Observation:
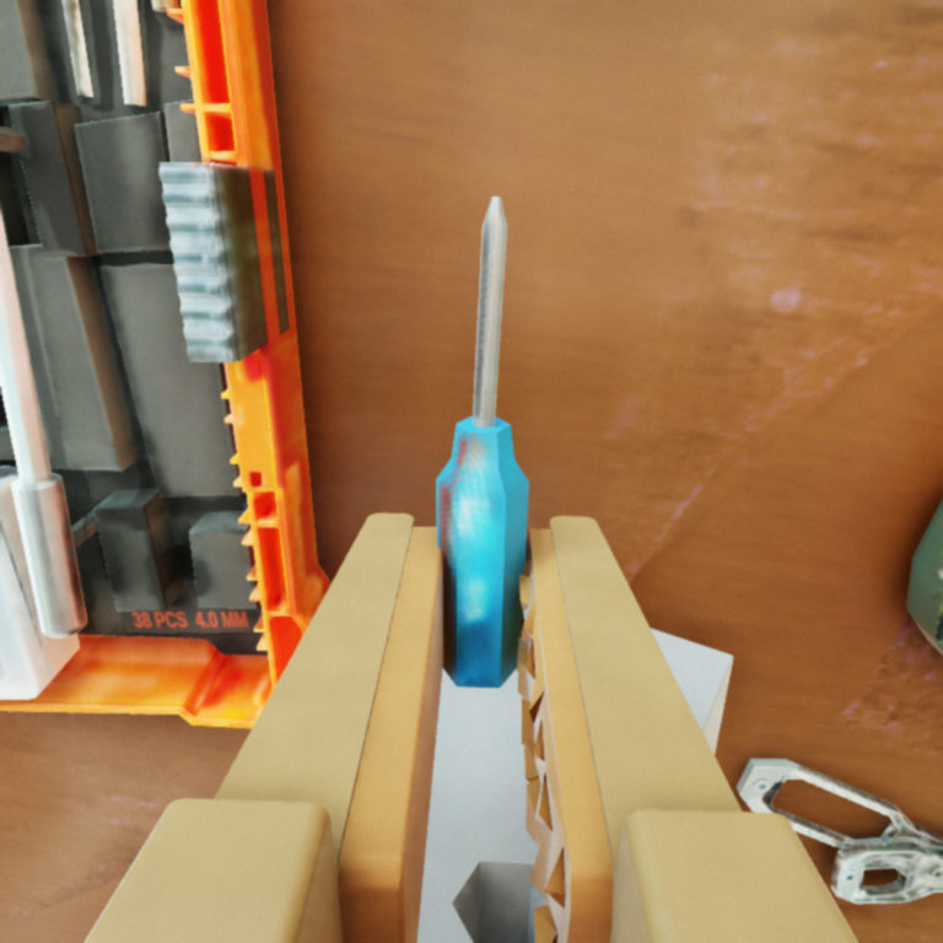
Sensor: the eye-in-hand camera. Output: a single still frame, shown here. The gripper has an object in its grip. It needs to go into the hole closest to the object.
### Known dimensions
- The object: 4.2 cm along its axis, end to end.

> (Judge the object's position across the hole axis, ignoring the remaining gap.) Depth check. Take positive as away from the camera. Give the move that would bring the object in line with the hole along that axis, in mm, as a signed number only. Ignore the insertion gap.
-3
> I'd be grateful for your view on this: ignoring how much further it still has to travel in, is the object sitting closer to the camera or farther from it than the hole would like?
farther
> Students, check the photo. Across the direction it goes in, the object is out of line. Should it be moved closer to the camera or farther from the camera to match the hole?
Closer
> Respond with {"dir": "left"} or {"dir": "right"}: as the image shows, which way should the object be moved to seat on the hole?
{"dir": "right"}
